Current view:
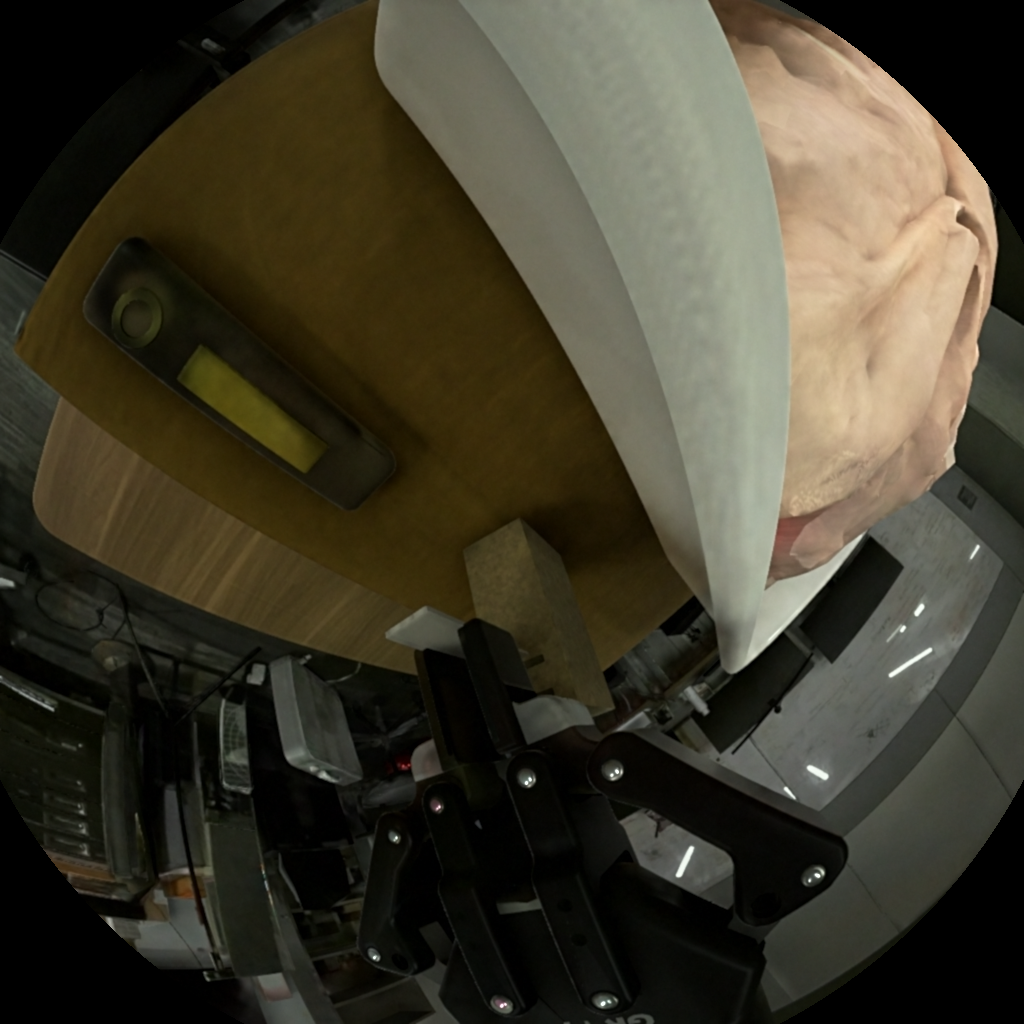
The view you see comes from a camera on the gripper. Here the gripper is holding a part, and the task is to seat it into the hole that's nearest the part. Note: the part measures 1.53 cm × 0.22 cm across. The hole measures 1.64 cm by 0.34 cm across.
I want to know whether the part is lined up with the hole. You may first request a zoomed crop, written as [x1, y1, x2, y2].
[400, 560, 590, 750]
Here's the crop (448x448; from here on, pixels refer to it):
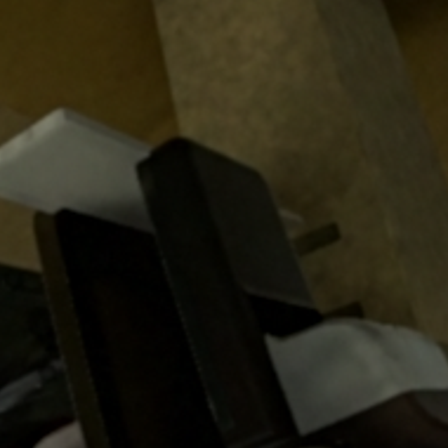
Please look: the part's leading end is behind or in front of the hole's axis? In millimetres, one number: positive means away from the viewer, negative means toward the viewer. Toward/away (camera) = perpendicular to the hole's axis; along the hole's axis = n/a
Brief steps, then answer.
Leading end at (271, 238), hole at (292, 249)
Gap along the axis ≈ 2.3 mm
Pushed straight in, it lands at (279, 240)
Its miss has a component of 15.8 px away from the viewer
Scale that way ≈ 5.64 px/mm
Offset = 15.8 / 5.64 = 2.8 mm
Answer: +2.8
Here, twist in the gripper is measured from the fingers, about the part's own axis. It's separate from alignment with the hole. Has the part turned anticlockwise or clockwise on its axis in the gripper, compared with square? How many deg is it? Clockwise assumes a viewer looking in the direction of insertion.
1° anticlockwise
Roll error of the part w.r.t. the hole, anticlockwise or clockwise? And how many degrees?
7° anticlockwise
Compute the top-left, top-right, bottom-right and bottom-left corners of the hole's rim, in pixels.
(245, 257), (336, 220), (342, 240), (250, 277)
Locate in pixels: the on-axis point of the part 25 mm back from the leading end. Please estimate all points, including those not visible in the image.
(177, 206)
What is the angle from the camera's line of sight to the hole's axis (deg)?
30
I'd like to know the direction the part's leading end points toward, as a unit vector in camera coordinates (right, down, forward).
[0.50, 0.46, 0.73]
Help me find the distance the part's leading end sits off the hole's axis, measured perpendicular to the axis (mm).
2.9
